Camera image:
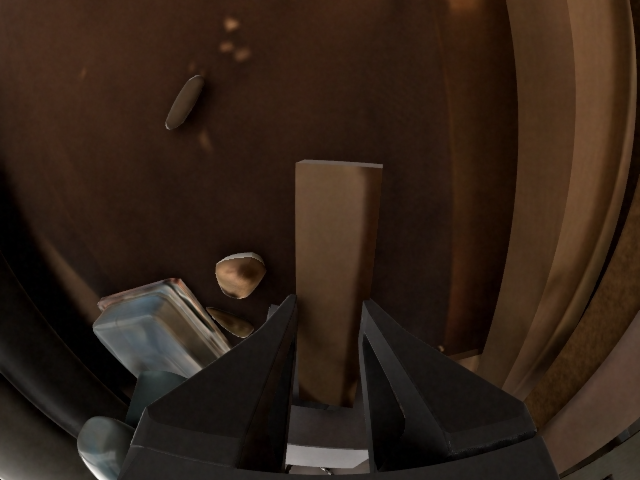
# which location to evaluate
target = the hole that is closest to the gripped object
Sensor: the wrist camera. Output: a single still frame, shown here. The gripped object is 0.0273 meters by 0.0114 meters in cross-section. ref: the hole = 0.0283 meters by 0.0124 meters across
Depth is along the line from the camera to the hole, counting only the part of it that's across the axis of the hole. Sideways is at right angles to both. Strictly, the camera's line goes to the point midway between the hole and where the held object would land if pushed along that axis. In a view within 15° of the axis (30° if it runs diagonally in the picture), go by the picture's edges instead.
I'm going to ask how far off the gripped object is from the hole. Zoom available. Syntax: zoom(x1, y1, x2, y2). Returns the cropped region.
zoom(260, 210, 520, 470)
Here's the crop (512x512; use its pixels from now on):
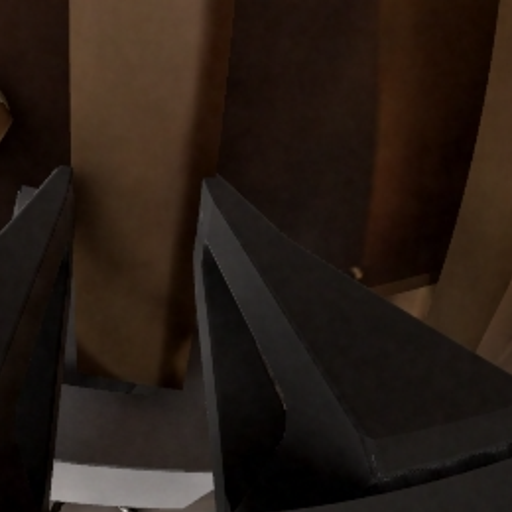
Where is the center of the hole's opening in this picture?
(107,370)
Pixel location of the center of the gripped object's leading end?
(133,365)
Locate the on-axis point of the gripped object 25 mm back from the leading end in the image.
(138,301)
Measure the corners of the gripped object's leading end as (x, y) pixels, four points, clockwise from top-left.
(88,340), (188,357), (182,390), (76,372)
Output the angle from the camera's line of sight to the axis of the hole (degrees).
31.1
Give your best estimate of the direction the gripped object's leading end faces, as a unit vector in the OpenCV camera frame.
[-0.02, 0.93, 0.37]
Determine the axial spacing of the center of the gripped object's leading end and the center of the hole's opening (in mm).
6.1
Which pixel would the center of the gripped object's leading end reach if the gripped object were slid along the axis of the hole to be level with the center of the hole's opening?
(126,375)
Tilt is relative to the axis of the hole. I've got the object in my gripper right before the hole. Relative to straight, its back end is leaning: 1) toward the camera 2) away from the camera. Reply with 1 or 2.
2
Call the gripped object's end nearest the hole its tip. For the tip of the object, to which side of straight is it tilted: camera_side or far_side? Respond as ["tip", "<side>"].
["tip", "camera_side"]
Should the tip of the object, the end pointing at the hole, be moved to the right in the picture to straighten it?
No
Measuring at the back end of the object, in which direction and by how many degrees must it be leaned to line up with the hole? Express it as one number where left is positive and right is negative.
-17.2°
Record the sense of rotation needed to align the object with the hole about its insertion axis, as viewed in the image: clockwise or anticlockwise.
anticlockwise
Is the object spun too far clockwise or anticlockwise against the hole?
clockwise
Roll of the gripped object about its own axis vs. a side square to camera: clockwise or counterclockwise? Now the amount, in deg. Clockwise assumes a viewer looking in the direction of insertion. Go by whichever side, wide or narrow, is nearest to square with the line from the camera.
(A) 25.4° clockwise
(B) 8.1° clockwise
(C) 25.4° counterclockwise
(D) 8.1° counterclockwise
B
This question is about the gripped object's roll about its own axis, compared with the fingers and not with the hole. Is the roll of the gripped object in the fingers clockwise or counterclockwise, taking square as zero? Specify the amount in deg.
12.4° clockwise
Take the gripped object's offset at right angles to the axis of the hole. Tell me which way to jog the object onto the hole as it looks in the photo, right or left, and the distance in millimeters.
Left, 5.2 millimeters
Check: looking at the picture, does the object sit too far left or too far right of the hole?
Too far right
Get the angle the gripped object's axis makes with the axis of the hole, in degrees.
17.3
